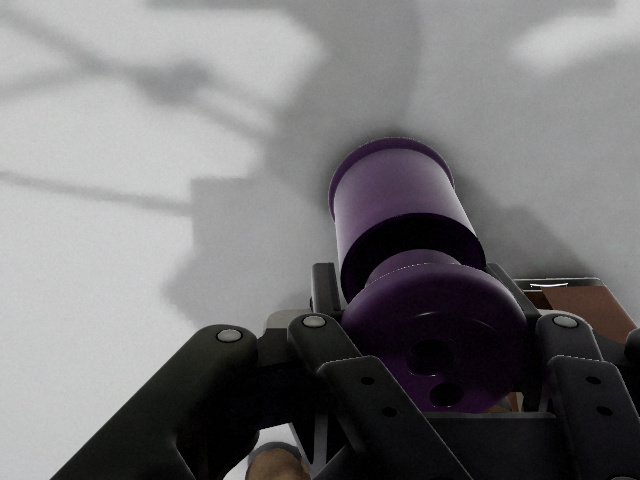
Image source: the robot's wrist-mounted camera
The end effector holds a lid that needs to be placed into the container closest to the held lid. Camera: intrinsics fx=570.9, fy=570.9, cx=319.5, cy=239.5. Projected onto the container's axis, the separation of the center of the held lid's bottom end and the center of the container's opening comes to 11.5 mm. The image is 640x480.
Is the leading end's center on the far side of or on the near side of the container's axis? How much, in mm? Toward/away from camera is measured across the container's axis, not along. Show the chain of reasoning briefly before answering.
Leading end at (416, 293), container at (413, 276)
Gap along the axis ≈ 11.5 mm
Pushed straight in, it lands at (410, 269)
Its miss has a component of 7.3 px to the near side
Scale that way ≈ 2.79 px/mm
Offset = 7.3 / 2.79 = 2.6 mm
=> 2.6 mm to the near side

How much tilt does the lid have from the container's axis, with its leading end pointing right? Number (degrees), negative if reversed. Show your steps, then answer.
Leading end at (416, 293)
30 mm back along its center line: (437, 374)
If it were straight, that would be at (438, 372)
The difference has a component of 1.5 px left
At about 4.42 px/mm, that's 1.5 / 4.42 = 0.3 mm
Its rear end leans asin(0.3 / 30) = 1° that way, so its leading end points right
=> 1
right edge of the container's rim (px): (480, 258)
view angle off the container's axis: 36°
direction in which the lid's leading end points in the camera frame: [-0.02, -0.53, 0.84]
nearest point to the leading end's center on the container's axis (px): (419, 300)
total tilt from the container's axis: 1°
